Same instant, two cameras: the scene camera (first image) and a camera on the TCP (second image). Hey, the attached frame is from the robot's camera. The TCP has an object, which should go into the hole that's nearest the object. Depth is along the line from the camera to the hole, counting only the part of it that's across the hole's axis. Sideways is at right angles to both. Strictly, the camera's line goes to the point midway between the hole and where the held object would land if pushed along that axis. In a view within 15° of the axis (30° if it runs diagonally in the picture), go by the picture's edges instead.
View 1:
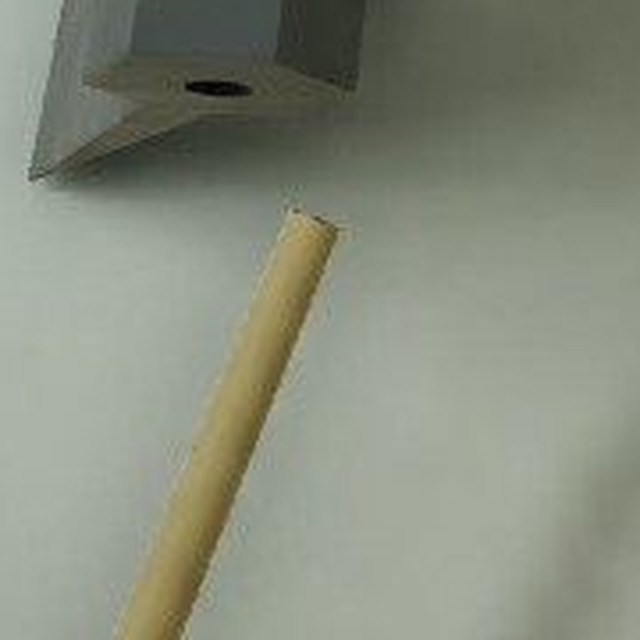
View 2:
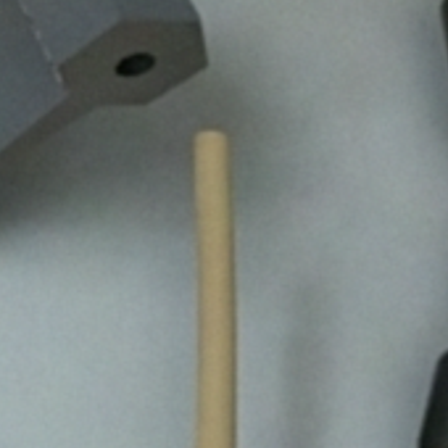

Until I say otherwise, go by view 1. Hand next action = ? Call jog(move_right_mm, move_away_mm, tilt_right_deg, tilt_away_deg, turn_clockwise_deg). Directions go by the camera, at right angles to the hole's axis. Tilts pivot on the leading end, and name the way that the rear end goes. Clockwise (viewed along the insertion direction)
jog(-8.7, -2.4, 16, -12, 0)
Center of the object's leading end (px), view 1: [315, 218]
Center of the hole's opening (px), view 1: [219, 88]
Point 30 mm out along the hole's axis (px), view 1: [156, 508]
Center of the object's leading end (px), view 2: [211, 139]
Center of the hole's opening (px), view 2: [135, 65]
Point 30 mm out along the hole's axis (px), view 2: [231, 275]
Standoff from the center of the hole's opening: 9.2 mm
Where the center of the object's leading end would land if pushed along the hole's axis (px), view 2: [182, 81]
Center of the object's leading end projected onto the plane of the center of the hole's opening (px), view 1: [329, 102]

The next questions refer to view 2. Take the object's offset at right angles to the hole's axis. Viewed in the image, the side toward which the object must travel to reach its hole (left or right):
Left

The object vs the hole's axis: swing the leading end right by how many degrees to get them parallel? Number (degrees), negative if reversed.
-19

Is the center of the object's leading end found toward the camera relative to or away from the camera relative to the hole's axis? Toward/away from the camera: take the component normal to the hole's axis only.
Away

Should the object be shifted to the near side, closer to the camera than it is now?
Yes
